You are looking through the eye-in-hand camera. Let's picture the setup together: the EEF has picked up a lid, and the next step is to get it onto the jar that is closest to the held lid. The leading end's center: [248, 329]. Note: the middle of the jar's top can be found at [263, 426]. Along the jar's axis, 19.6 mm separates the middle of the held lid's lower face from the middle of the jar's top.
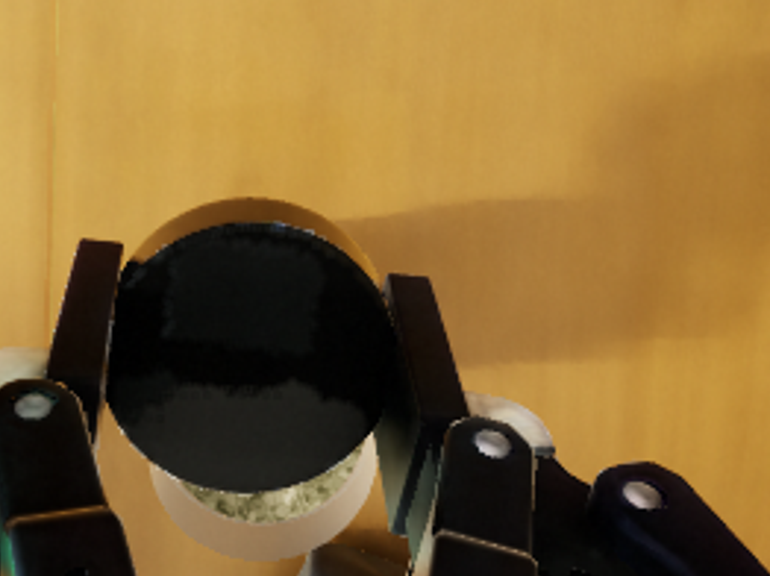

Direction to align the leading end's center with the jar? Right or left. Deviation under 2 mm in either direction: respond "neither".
Right
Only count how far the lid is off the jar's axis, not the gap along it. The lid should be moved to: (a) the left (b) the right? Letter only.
b
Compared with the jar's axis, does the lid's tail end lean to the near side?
No
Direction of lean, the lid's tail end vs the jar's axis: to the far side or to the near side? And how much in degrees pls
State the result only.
8° to the far side
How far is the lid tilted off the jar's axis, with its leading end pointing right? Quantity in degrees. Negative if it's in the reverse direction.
-2
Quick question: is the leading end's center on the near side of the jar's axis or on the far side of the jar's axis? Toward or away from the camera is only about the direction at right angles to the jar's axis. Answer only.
Near side
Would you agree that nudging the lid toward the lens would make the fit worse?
Yes
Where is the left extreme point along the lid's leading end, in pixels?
[107, 328]
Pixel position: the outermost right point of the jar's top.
[365, 428]
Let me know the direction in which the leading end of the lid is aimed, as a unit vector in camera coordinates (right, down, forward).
[-0.08, -0.26, 0.96]
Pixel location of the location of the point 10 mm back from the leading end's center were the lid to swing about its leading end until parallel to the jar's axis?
[247, 348]
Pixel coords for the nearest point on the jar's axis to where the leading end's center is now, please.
[263, 472]
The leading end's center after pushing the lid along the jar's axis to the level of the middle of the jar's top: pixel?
[250, 297]
